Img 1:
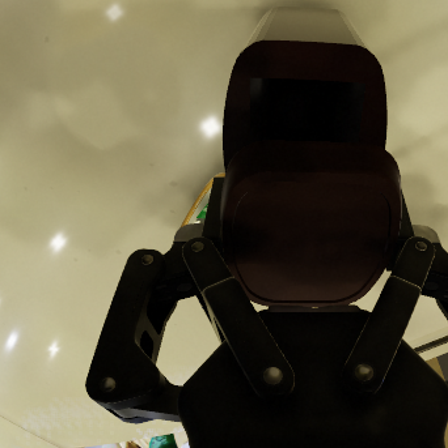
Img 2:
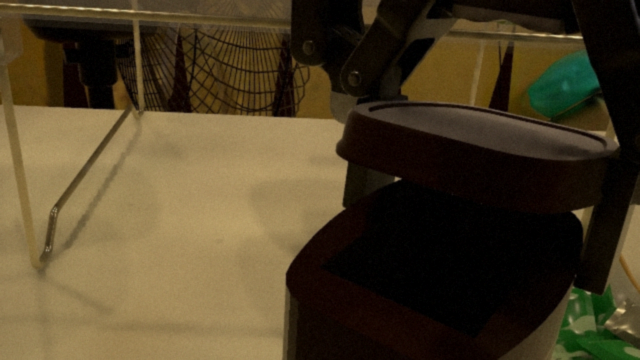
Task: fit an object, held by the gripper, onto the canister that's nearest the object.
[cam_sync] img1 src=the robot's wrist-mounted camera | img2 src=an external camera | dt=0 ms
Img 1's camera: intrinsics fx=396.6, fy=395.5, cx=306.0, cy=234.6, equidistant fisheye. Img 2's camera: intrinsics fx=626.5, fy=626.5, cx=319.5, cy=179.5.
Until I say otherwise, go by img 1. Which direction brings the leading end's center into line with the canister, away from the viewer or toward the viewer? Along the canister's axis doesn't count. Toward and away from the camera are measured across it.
toward
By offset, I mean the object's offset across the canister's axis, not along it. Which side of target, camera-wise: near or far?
Far.
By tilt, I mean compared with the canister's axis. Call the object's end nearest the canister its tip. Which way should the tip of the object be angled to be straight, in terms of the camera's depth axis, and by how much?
Away from the camera, 13.7°
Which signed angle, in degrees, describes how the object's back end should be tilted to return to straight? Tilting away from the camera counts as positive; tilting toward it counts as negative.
-13.7°
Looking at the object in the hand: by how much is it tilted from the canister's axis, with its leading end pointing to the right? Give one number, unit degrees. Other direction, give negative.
-0.9
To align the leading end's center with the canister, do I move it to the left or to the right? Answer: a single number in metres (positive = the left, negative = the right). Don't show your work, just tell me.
0.0015
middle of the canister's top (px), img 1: x=303, y=154
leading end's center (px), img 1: x=308, y=231
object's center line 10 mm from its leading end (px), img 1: x=308, y=251
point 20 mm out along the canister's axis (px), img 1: x=303, y=181
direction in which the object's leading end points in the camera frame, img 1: [-0.03, -0.81, 0.59]
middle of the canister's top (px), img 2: x=447, y=245
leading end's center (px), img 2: x=484, y=165
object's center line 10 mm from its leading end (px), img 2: x=492, y=132
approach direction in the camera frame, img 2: [-0.06, 0.89, 0.45]
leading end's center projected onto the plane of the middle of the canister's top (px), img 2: x=476, y=203
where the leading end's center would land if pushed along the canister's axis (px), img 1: x=307, y=212
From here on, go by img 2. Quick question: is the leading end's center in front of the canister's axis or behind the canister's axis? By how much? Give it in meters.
0.0282 m behind
